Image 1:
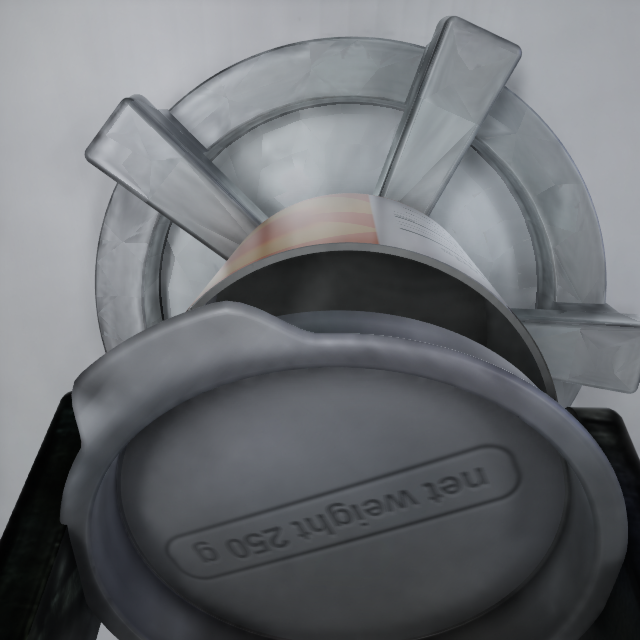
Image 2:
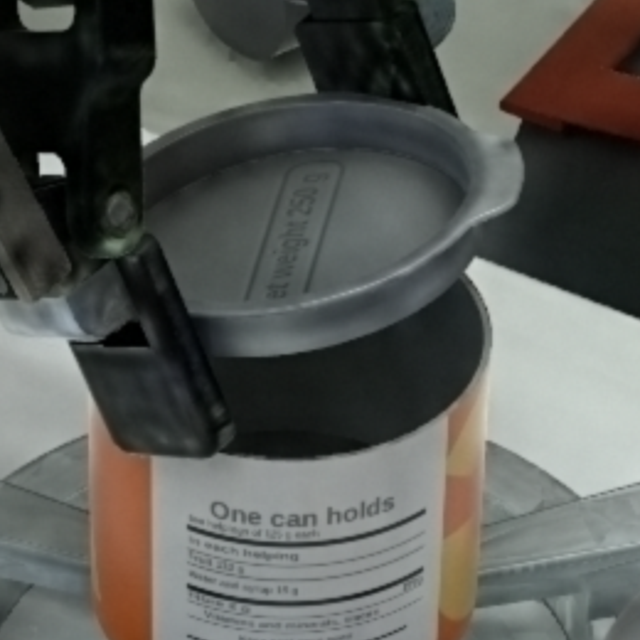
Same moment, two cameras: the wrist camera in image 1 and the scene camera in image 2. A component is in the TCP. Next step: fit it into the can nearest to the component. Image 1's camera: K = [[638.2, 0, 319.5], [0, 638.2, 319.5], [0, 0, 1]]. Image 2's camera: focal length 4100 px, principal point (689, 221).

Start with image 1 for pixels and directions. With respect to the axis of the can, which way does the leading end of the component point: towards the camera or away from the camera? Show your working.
Leading end at (339, 508)
10 mm back along its center line: (338, 574)
If it were straight, that would be at (338, 560)
The difference has a component of 15.7 px away from the camera
At about 7.06 px/mm, that's 15.7 / 7.06 = 2.2 mm
Its rear end leans asin(2.2 / 10) = 13° that way, so its leading end points towards the camera
Answer: Towards
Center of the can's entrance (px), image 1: (347, 447)
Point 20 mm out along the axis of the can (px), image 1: (347, 527)
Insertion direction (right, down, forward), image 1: [0.04, -0.31, 0.95]
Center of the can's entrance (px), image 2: (290, 331)
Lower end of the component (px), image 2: (294, 249)
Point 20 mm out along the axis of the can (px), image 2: (292, 232)
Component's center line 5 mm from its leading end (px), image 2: (288, 222)
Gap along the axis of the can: 15.8 mm
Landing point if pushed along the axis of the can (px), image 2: (292, 327)
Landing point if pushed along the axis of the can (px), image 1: (341, 448)
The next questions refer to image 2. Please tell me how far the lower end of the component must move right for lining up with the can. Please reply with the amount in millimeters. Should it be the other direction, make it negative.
-0.4
